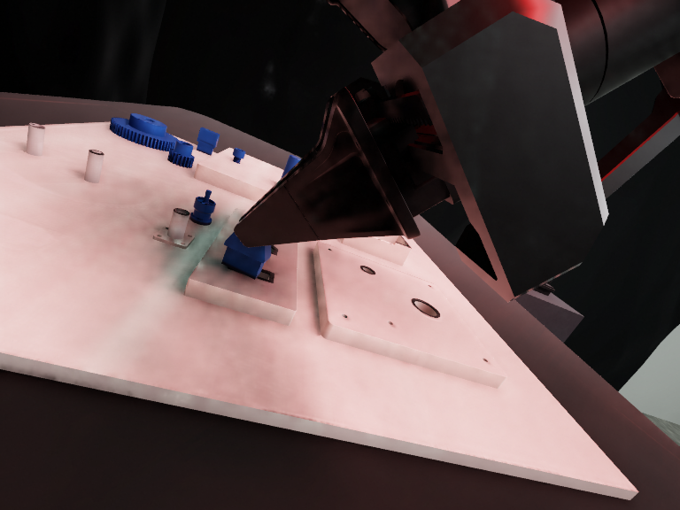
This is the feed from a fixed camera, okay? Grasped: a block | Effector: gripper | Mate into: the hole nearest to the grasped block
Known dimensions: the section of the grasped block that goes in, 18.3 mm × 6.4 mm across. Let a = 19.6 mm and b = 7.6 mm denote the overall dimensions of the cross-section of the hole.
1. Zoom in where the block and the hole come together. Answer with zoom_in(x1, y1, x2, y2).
zoom_in(180, 210, 290, 320)
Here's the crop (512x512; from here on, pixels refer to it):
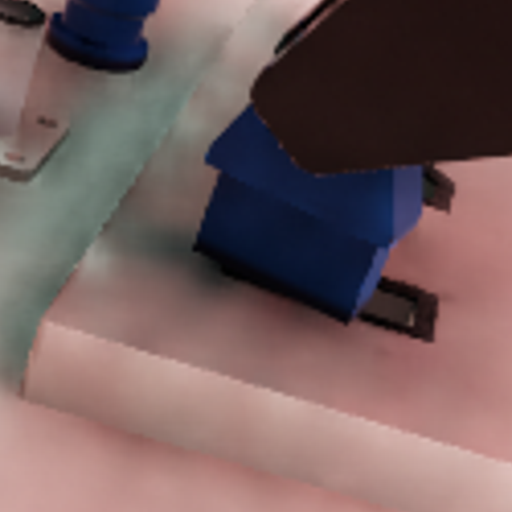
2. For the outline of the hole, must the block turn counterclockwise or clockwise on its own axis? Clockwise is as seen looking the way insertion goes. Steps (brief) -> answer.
Across its lower end, its midline runs from (205, 240) to (358, 314)
Matched to the hole, that would run from (197, 249) to (363, 305)
So it's rolled about 15° clockwise
Answer: counterclockwise
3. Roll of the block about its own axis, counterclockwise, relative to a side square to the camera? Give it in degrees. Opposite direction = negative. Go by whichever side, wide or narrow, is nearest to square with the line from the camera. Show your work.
Across its lower end, its midline runs from (205, 240) to (358, 314)
Square to the camera, that would run from (197, 249) to (363, 305)
So it's rolled about 15° clockwise
Answer: -15
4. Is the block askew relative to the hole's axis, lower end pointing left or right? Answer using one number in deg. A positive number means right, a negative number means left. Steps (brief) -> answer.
Lower end at (282, 277)
10 mm back along its center line: (312, 197)
If it were straight, that would be at (310, 197)
The difference has a component of 1.5 px right
At about 9.78 px/mm, that's 1.5 / 9.78 = 0.2 mm
Its rear end leans asin(0.2 / 10) = 1° that way, so its lower end points left
Answer: -1
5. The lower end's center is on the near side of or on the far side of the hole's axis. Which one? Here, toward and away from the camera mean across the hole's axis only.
near side
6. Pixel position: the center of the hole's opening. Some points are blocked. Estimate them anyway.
(331, 284)
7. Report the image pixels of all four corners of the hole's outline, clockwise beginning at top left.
(251, 241), (419, 297), (413, 328), (238, 270)
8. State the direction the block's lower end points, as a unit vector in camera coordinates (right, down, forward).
[-0.41, 0.86, 0.31]
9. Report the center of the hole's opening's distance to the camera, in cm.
17.7 cm
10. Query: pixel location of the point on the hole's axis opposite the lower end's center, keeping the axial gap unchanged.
(334, 276)
